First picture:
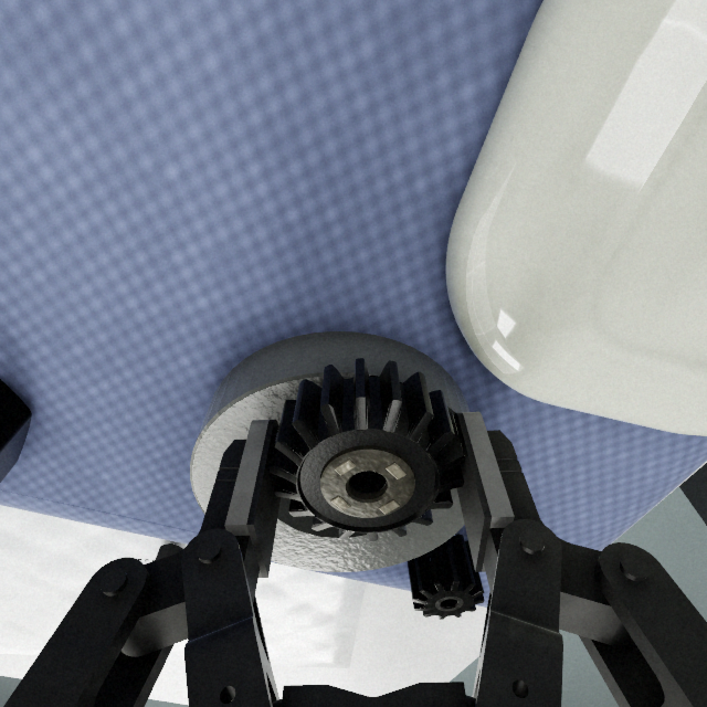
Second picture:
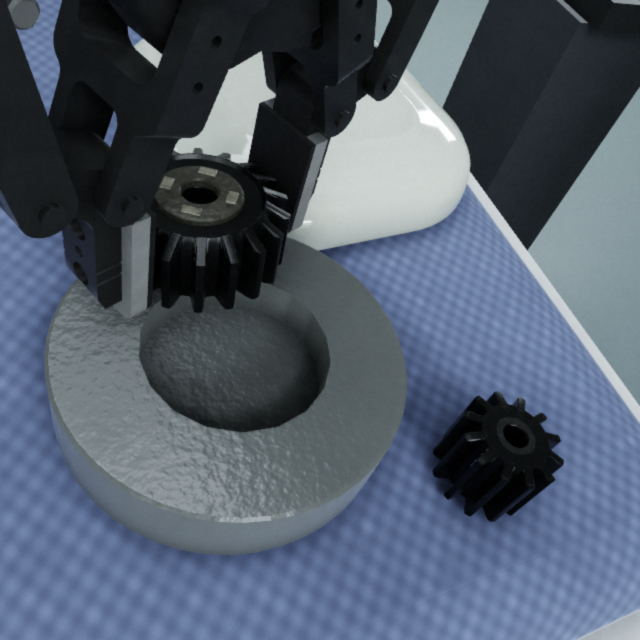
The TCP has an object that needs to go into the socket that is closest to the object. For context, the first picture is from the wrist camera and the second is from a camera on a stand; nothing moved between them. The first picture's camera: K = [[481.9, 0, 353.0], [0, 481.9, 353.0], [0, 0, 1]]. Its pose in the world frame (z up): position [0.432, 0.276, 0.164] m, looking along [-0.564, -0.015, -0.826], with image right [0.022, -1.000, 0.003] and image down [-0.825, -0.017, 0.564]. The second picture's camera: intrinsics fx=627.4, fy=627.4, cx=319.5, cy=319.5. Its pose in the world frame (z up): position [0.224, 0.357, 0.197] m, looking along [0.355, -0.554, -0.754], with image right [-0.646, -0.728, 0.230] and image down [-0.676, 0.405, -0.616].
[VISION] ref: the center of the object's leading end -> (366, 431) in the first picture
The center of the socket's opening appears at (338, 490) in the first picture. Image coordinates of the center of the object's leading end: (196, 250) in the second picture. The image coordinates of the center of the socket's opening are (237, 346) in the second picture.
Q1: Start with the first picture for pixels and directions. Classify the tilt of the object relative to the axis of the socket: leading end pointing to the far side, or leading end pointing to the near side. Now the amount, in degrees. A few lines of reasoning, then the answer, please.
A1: If it were straight, the object would be seen about 44° from end-on
It's seen about 40° from end-on
Its rear end leans 44 - 40 = 4° to the near side, so its leading end points to the far side
Answer: 4 deg to the far side
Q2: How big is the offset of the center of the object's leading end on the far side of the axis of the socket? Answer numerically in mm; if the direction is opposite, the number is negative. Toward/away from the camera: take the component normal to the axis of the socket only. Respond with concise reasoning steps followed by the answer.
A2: The first picture: leading end at (366, 431), socket at (338, 490)
The second picture: leading end at (196, 250), socket at (237, 346)
Let g be the gap along the axis, d the offset away from the first picture's camera, and s the offset to the right in the first picture
s ≈ 9.0 mm
In the first picture it looks -17.4 mm out along the axis: 0.77 g + 0.64 d - 0.02 s = -17.4
In the second picture it looks 26.0 mm out along the axis: 0.6 g - 0.54 d + 0.6 s = 26.0
Solving: g = 4.9 mm, d = -32.8 mm
Answer: -32.8
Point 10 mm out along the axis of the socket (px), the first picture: (337, 514)
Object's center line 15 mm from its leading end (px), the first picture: (367, 466)
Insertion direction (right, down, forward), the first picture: [0.00, -0.56, 0.83]
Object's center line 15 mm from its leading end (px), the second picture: (198, 212)
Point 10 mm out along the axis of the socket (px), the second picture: (242, 325)
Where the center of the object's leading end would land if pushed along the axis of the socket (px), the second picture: (195, 261)
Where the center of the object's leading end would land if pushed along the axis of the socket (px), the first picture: (365, 419)
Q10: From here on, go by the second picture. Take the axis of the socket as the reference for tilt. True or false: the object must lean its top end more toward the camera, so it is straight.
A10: True
